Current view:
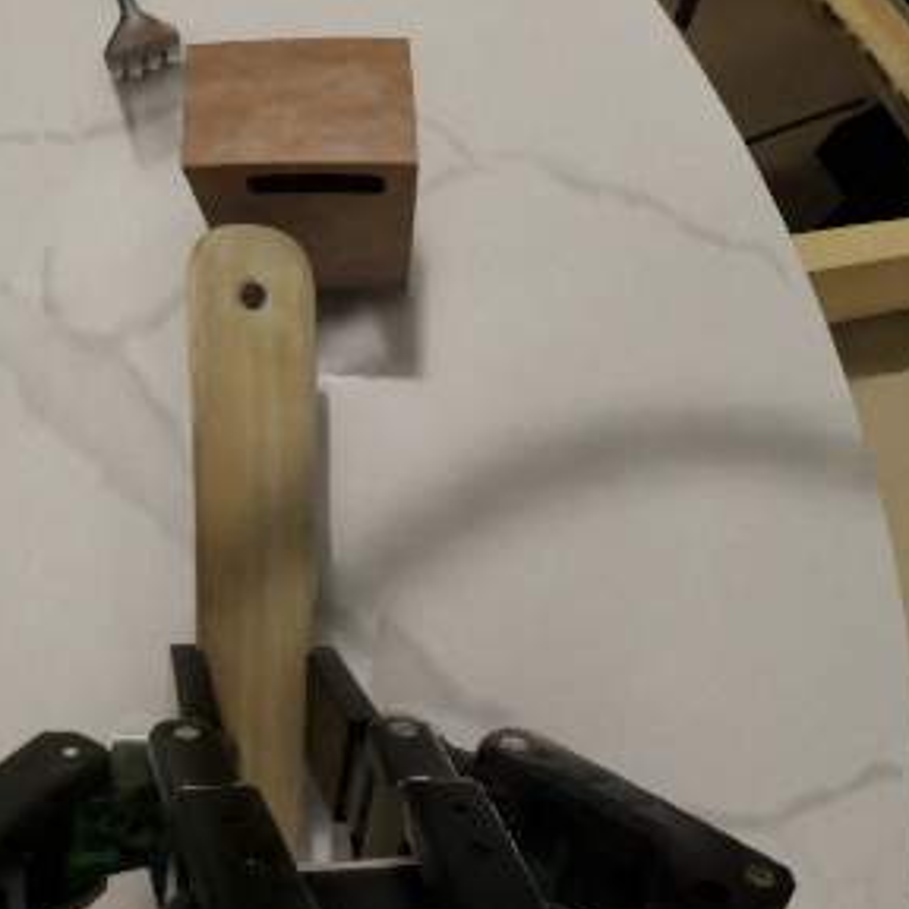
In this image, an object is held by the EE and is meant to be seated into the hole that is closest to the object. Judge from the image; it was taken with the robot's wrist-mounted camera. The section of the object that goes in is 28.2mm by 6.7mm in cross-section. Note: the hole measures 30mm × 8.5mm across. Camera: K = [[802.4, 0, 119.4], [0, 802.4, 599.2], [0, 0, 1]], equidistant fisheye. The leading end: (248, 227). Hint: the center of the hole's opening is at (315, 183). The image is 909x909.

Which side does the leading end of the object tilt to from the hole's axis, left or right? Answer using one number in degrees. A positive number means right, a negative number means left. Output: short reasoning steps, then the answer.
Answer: Leading end at (248, 227)
50 mm back along its center line: (252, 444)
If it were straight, that would be at (237, 441)
The difference has a component of 14.5 px right
At about 4.76 px/mm, that's 14.5 / 4.76 = 3.0 mm
Its back end leans asin(3.0 / 50) = 3° that way, so its leading end points left
Final answer: -3

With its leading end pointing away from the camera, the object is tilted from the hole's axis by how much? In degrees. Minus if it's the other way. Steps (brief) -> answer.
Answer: If it were straight, the object would be seen about 63° from end-on
It's seen about 66° from end-on
Its back end leans 66 - 63 = 3° away from the camera, so its leading end points towards the camera
Final answer: -3

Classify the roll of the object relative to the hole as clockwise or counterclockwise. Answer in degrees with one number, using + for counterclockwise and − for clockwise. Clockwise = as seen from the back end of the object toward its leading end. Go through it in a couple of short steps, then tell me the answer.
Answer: Across its leading end, its midline runs from (211, 224) to (283, 229)
Matched to the hole, that would run from (212, 229) to (284, 225)
So it's rolled about 19° clockwise
Final answer: -19

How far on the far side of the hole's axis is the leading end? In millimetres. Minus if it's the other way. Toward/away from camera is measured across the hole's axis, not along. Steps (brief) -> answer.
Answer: Leading end at (248, 227), hole at (315, 183)
Gap along the axis ≈ 6.4 mm
Pushed straight in, it lands at (248, 202)
Its miss has a component of 22.4 px away from the camera
Scale that way ≈ 2.19 px/mm
Offset = 22.4 / 2.19 = 10.2 mm
Final answer: 10.2

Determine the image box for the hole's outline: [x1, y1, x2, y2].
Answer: [244, 173, 385, 194]

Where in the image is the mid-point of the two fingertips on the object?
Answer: (248, 687)

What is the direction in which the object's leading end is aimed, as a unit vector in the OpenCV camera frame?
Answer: [0.01, -1.00, -0.05]
